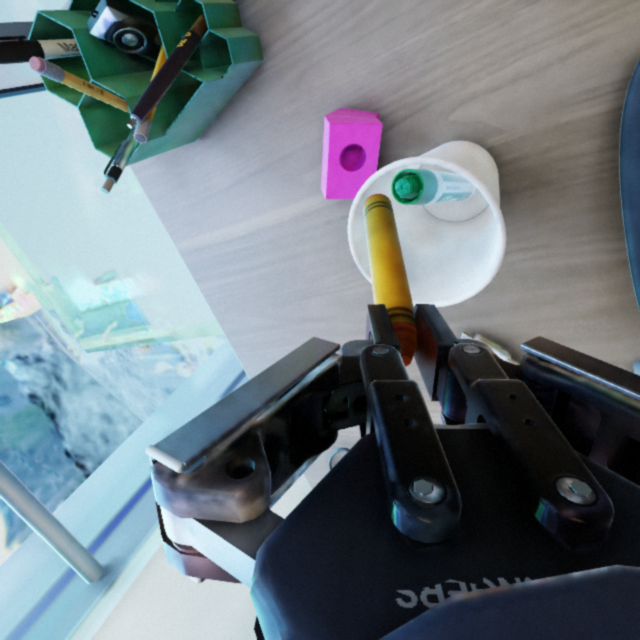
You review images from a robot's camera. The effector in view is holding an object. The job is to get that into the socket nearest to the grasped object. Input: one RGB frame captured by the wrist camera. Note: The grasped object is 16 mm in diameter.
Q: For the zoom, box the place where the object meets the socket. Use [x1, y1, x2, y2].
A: [290, 120, 450, 280]
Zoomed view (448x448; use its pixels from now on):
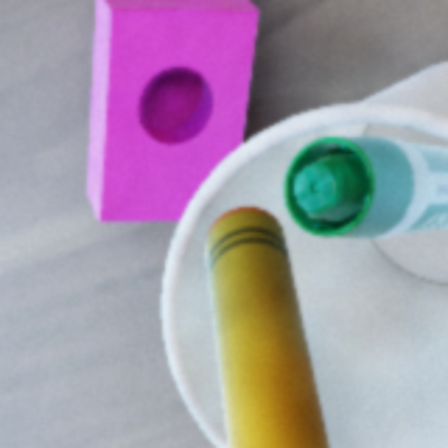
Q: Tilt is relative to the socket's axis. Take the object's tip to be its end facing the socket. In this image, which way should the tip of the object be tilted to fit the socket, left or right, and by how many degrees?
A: Left, 9 degrees
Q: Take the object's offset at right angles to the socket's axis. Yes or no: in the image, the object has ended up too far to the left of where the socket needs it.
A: Yes
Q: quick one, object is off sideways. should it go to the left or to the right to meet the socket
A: to the right
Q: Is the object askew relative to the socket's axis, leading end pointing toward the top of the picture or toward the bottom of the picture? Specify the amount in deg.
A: Up, 6 deg
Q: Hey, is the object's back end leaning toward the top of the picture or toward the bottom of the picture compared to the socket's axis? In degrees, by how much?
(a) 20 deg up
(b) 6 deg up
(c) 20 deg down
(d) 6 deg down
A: d
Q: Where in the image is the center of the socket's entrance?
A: (176, 106)
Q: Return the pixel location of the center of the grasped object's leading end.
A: (244, 240)
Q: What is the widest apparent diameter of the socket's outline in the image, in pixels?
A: 80 px
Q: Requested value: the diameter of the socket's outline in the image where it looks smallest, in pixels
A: 72 px
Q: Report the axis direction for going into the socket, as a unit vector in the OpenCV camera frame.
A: [-0.15, -0.61, 0.77]
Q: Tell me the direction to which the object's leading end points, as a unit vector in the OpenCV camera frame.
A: [0.01, -0.70, 0.71]
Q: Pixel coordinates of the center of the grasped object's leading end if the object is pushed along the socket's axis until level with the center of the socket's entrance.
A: (163, 109)
